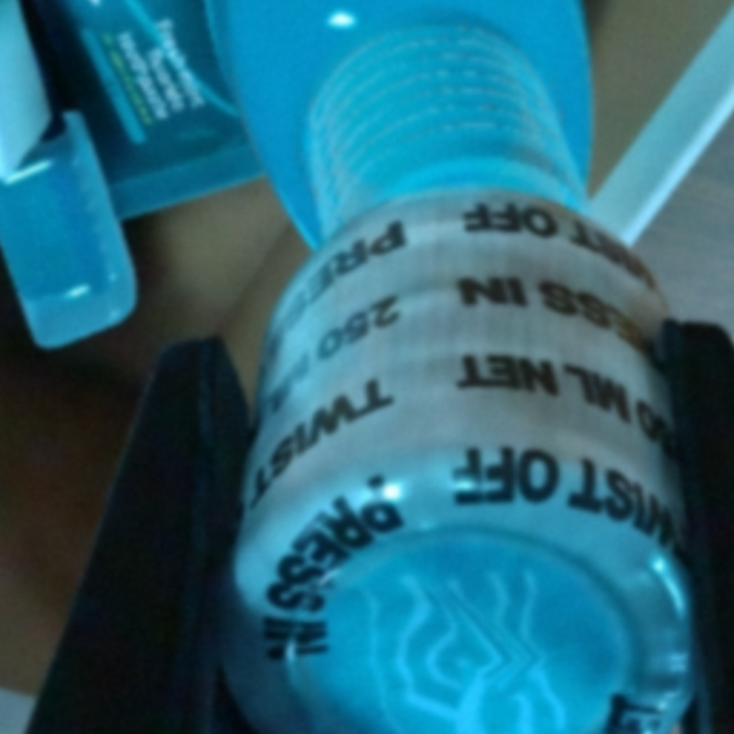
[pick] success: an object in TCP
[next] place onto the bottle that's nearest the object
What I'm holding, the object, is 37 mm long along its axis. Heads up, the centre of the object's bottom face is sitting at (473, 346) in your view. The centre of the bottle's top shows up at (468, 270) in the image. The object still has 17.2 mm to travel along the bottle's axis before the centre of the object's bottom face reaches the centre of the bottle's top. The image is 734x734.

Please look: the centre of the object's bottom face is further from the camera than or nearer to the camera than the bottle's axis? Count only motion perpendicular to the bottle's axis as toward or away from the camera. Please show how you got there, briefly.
Leading end at (473, 346), bottle at (468, 270)
Gap along the axis ≈ 17.2 mm
Pushed straight on, it lands at (442, 228)
Its miss has a component of 46.8 px nearer to the camera
Scale that way ≈ 9.2 px/mm
Offset = 46.8 / 9.2 = 5.1 mm
Final answer: Nearer
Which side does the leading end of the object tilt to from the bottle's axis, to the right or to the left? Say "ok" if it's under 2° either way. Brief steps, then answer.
Leading end at (473, 346)
30 mm back along its center line: (464, 595)
If it were straight, that would be at (544, 615)
The difference has a component of 71.4 px to the left
At about 15.1 px/mm, that's 71.4 / 15.1 = 4.7 mm
Its tail end leans asin(4.7 / 30) = 9° that way, so its leading end points to the right
Final answer: Right
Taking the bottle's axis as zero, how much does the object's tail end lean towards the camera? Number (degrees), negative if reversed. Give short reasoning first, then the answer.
Leading end at (473, 346)
30 mm back along its center line: (464, 595)
If it were straight, that would be at (544, 615)
The difference has a component of 34.4 px nearer to the camera
At about 10.44 px/mm, that's 34.4 / 10.44 = 3.3 mm
Its tail end leans asin(3.3 / 30) = 6° that way, so its leading end points further from the camera
Final answer: 6
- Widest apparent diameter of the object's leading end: 388 px
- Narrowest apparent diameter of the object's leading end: 322 px
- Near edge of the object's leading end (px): (431, 176)
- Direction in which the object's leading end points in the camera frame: [-0.03, -0.53, 0.85]
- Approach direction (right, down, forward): [-0.20, -0.58, 0.79]
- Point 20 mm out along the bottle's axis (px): (507, 410)
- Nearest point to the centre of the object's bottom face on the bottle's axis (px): (501, 388)
